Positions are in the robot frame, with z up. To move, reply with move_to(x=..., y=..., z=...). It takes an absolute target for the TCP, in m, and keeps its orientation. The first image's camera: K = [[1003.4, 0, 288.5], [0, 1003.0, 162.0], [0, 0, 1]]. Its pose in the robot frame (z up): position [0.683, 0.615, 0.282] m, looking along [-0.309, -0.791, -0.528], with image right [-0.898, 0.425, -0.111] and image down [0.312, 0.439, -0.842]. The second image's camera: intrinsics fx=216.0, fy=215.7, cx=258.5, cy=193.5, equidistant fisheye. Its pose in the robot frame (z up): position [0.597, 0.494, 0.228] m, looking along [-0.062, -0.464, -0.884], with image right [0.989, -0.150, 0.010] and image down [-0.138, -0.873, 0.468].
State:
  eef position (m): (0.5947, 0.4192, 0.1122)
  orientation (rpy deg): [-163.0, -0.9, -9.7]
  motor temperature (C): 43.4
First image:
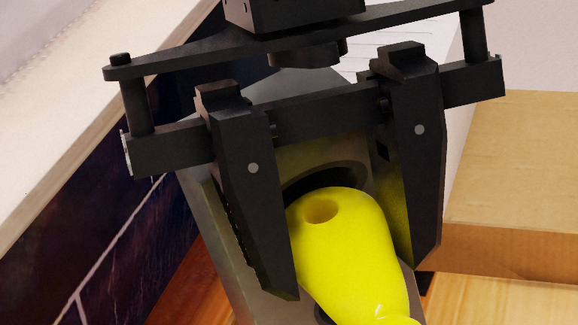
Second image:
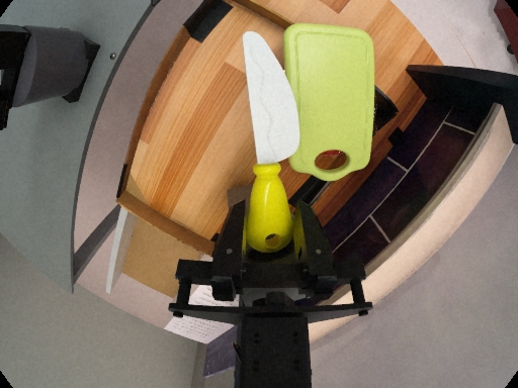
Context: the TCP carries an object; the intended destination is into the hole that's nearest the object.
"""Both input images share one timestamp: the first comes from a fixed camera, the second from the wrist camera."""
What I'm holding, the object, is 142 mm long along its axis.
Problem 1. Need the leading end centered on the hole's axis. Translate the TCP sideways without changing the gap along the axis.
move_to(x=0.5945, y=0.4192, z=0.1105)
